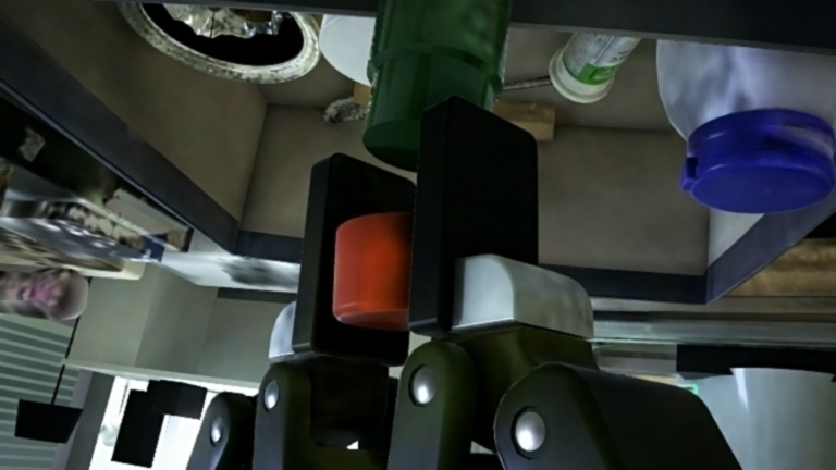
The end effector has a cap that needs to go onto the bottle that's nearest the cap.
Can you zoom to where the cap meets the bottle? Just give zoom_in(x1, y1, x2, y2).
zoom_in(280, 80, 520, 320)
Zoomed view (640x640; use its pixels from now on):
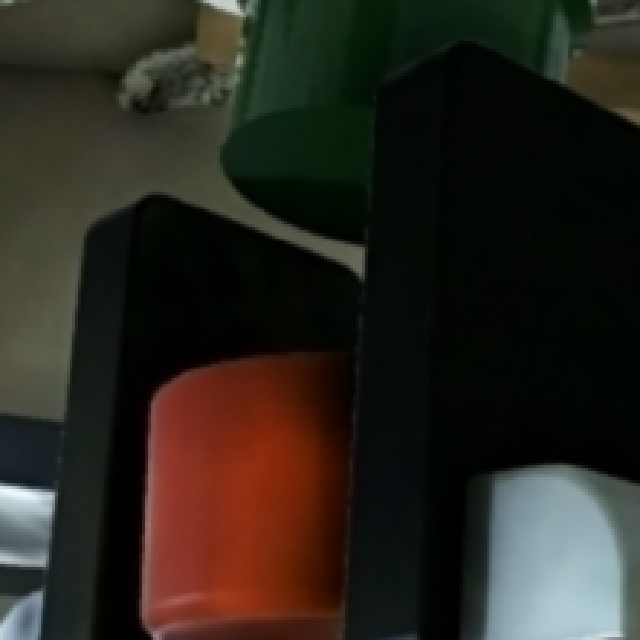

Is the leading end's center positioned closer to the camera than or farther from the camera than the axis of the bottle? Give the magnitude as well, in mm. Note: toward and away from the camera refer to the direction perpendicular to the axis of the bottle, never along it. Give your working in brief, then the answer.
Leading end at (350, 410), bottle at (384, 185)
Gap along the axis ≈ 16.3 mm
Pushed straight on, it lands at (385, 183)
Its miss has a component of 2.3 px closer to the camera
Scale that way ≈ 6.22 px/mm
Offset = 2.3 / 6.22 = 0.4 mm
Answer: 0.4 mm closer

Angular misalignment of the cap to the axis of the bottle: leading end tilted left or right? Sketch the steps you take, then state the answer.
Leading end at (350, 410)
10 mm back along its center line: (346, 561)
If it were straight, that would be at (326, 558)
The difference has a component of 20.5 px right
At about 15.69 px/mm, that's 20.5 / 15.69 = 1.3 mm
Its rear end leans asin(1.3 / 10) = 7° that way, so its leading end points left
Answer: left

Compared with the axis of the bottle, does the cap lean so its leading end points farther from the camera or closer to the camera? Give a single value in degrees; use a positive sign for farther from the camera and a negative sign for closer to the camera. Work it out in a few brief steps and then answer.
If it were straight, the cap would be seen about 72° from end-on
It's seen about 74° from end-on
Its rear end leans 74 - 72 = 2° farther from the camera, so its leading end points closer to the camera
Answer: -2

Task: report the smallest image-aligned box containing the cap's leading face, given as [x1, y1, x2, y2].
[151, 349, 548, 460]

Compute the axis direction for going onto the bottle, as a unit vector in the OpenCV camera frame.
[0.15, -0.94, 0.30]

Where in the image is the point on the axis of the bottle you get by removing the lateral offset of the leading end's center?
(348, 411)
